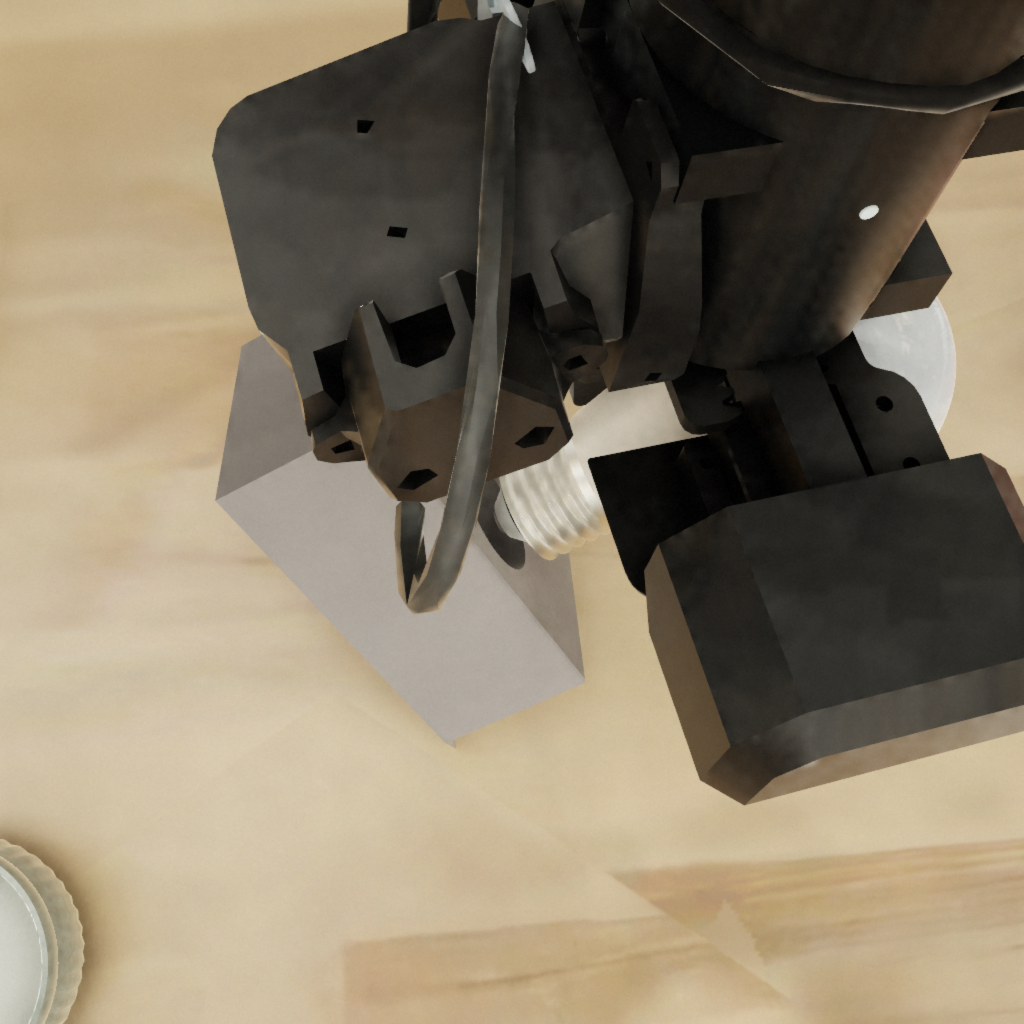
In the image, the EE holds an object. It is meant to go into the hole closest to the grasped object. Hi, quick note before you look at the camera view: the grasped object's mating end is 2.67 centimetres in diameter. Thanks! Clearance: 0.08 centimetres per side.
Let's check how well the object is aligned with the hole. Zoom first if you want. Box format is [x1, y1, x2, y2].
[410, 350, 710, 650]
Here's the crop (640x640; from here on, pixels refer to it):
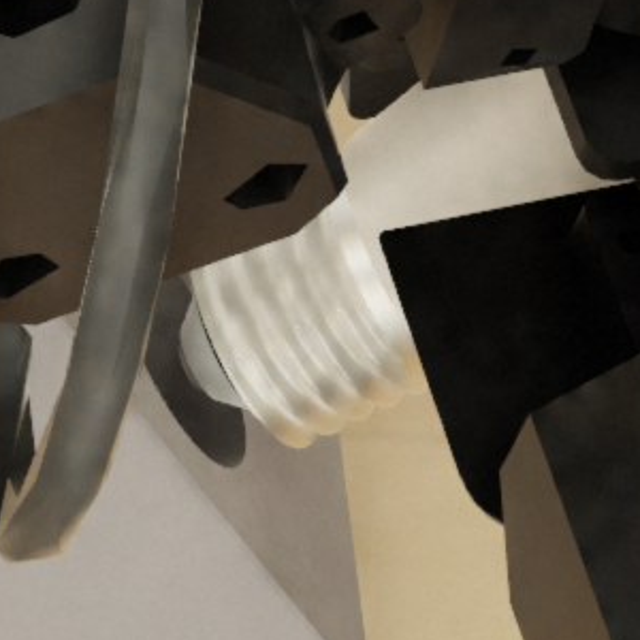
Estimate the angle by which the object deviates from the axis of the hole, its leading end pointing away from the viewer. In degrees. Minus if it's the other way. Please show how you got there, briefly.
If it were straight, the object would be seen about 73° from end-on
It's seen about 71° from end-on
Its tail end leans 73 - 71 = 2° toward the viewer, so its leading end points away from the viewer
So: +2
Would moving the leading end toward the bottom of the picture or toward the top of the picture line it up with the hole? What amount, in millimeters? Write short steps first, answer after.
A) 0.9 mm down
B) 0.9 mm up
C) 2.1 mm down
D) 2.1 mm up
Leading end at [191, 367], hole at [182, 351]
Gap along the axis ≈ 0.2 mm
Pushed straight in, it lands at [189, 368]
Its miss has a component of 18.8 px toward the bottom of the picture
Scale that way ≈ 9.07 px/mm
Offset = 18.8 / 9.07 = 2.1 mm
So: D
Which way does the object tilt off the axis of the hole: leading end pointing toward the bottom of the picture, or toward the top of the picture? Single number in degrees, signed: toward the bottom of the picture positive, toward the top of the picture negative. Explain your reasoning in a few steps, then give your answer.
Leading end at [191, 367]
30 mm back along its center line: [430, 251]
If it were straight, that would be at [431, 252]
The difference has a component of 1.2 px toward the top of the picture
At about 9.32 px/mm, that's 1.2 / 9.32 = 0.1 mm
Its tail end leans asin(0.1 / 30) = 0° that way
So: 0
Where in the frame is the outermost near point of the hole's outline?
[146, 367]
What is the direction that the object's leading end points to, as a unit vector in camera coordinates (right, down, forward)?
[-0.86, 0.42, 0.31]
